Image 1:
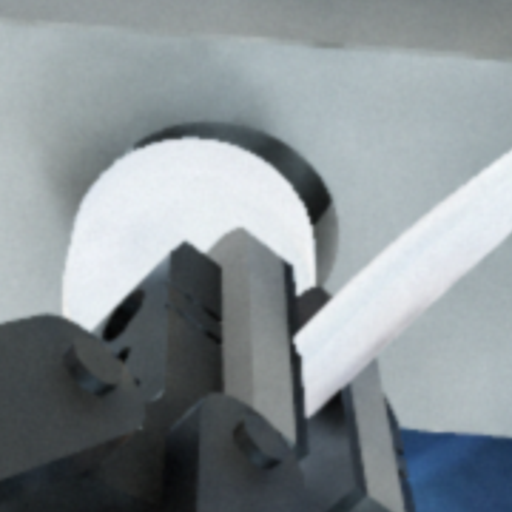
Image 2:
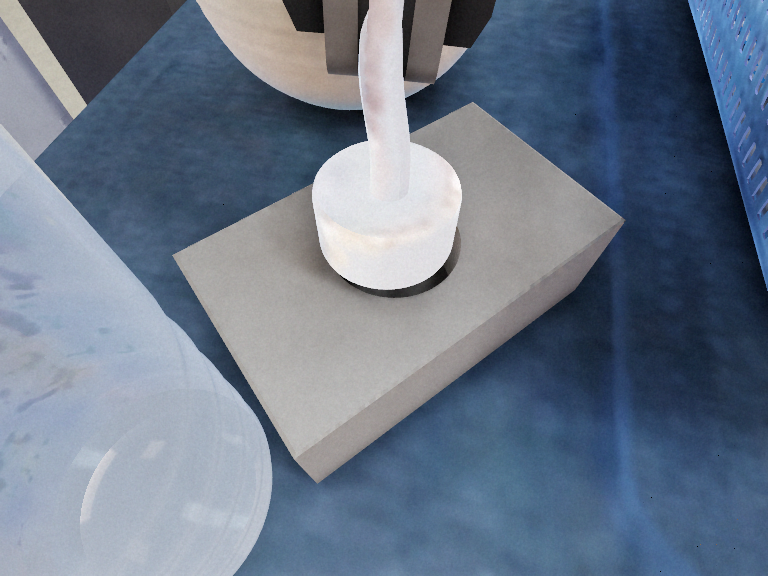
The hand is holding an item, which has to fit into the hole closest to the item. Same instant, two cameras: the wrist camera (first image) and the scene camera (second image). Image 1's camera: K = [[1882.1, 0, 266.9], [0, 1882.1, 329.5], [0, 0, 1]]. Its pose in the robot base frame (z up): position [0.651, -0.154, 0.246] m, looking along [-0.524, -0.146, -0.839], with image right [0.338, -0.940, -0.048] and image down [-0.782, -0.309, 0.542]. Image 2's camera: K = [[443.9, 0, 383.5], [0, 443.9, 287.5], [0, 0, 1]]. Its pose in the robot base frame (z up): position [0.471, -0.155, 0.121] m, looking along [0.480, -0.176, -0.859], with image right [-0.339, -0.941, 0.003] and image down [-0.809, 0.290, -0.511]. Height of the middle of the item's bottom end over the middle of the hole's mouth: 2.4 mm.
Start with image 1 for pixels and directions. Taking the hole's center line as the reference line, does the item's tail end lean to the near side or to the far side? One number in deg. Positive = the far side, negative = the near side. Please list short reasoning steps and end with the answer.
Leading end at (193, 242)
10 mm back along its center line: (191, 280)
If it were straight, that would be at (187, 283)
The difference has a component of 3.7 px to the near side
At about 6.84 px/mm, that's 3.7 / 6.84 = 0.5 mm
Its tail end leans asin(0.5 / 10) = 3° that way, so its leading end points to the far side
Final answer: -3
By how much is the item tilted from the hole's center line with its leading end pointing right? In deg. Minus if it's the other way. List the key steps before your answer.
Leading end at (193, 242)
10 mm back along its center line: (191, 280)
If it were straight, that would be at (187, 283)
The difference has a component of 3.5 px right
At about 8.05 px/mm, that's 3.5 / 8.05 = 0.4 mm
Its tail end leans asin(0.4 / 10) = 2° that way, so its leading end points left
Final answer: -2
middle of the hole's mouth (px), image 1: (214, 233)
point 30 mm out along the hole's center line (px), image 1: (195, 362)
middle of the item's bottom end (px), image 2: (386, 238)
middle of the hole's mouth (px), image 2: (393, 239)
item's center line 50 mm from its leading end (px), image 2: (391, 7)
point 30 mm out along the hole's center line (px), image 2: (397, 140)
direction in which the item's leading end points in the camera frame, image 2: [-0.01, 0.57, 0.82]
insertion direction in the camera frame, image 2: [0.00, 0.51, 0.86]
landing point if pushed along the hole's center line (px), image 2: (386, 245)
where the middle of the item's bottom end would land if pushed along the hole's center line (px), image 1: (195, 233)
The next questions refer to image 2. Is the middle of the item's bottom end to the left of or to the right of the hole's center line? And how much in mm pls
left, 1.9 mm
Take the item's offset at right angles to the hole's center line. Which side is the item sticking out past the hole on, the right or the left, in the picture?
left
